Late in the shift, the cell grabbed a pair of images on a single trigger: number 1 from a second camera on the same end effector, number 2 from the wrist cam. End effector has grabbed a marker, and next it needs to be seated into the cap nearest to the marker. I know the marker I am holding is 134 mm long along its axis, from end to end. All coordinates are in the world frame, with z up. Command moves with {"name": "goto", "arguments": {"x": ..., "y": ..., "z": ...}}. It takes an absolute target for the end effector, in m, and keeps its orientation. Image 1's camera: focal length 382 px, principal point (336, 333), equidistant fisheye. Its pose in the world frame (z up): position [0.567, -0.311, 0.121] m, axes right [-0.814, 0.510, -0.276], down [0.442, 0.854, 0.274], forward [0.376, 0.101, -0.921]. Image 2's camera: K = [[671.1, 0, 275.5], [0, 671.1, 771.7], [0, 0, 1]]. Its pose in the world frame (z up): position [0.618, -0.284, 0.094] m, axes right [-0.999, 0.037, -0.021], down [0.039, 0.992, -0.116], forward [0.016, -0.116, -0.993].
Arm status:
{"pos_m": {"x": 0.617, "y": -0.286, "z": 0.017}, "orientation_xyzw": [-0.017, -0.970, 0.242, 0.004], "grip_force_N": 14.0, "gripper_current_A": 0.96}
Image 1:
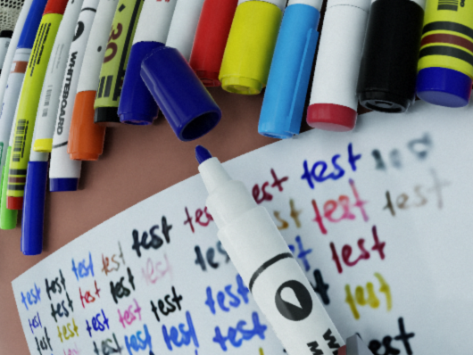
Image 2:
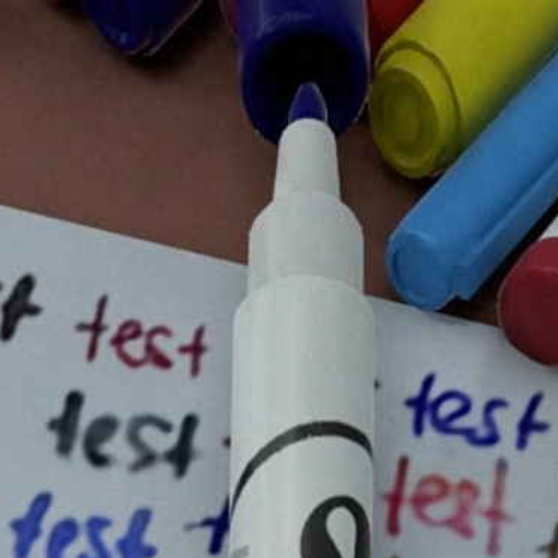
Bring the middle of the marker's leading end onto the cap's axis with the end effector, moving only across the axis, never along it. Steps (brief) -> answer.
Now at {"x": 0.617, "y": -0.286, "z": 0.017}
Move by {"x": 0.000, "y": -0.001, "z": -0.009}
x: 0.617 + 0.000 = 0.617
y: -0.286 - 0.001 = -0.287
z: 0.017 - 0.009 = 0.008
Answer: {"name": "goto", "arguments": {"x": 0.617, "y": -0.287, "z": 0.008}}
